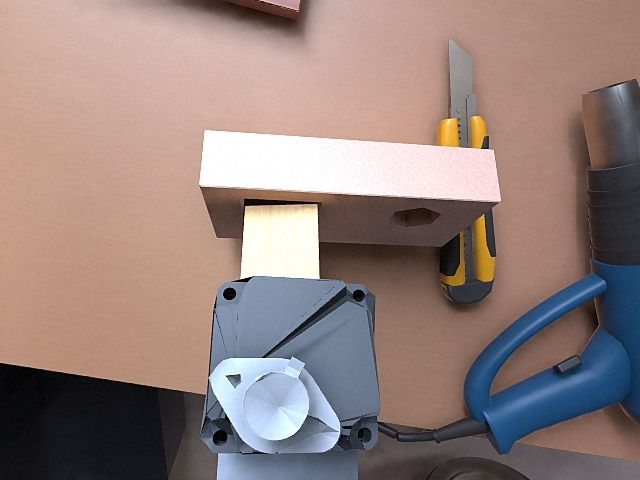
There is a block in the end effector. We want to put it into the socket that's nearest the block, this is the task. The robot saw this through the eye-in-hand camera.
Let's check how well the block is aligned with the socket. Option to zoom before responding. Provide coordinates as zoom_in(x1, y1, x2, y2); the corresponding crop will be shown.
zoom_in(190, 120, 360, 290)
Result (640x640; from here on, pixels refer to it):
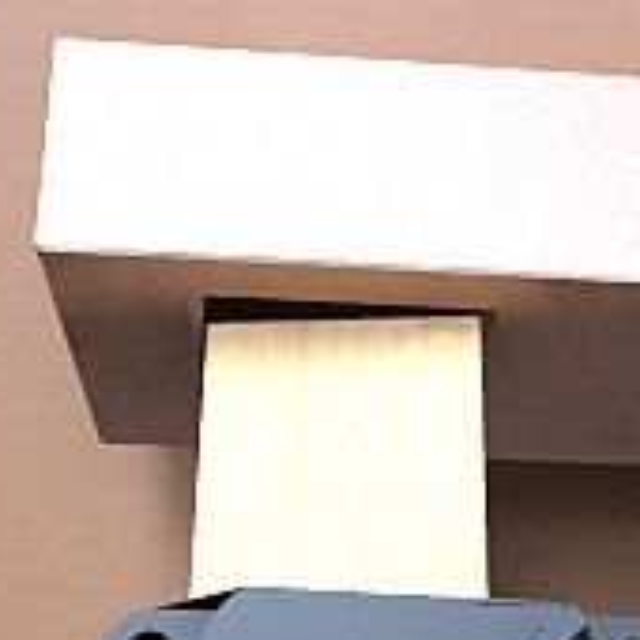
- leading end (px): (351, 366)
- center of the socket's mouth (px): (340, 344)
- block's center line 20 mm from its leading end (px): (349, 487)
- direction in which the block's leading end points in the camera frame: [-0.03, -0.89, 0.46]
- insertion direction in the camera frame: [0.00, -0.95, 0.32]
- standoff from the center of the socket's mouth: 3 mm
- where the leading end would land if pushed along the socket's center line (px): (352, 344)

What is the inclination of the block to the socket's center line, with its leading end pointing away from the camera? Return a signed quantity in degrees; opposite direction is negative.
9

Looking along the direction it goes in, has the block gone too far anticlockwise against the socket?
Yes

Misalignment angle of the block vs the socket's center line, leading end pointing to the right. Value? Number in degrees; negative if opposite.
-1

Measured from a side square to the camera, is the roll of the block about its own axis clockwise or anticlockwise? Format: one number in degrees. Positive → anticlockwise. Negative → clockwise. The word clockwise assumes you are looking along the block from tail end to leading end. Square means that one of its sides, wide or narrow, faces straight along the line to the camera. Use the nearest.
5
